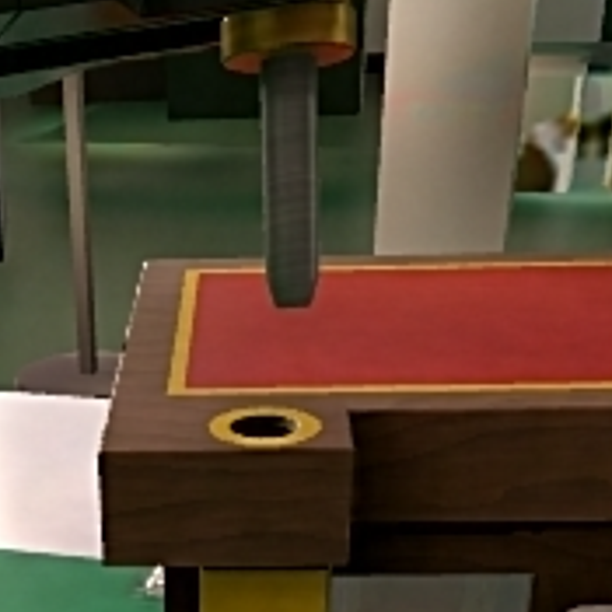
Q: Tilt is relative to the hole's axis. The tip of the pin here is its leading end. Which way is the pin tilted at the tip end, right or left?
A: Right
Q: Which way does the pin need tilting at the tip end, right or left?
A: Left
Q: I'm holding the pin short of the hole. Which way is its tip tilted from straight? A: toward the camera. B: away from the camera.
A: A
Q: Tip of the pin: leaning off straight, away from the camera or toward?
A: Toward
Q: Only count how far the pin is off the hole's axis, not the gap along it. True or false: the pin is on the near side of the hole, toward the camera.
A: False
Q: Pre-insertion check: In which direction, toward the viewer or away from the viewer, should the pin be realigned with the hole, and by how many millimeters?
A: Toward the viewer, 1.8 mm
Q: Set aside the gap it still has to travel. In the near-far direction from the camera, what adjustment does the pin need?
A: Move it nearer the camera.
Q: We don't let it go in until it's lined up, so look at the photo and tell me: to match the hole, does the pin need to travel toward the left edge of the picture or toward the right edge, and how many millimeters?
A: Toward the left edge, 2.9 mm
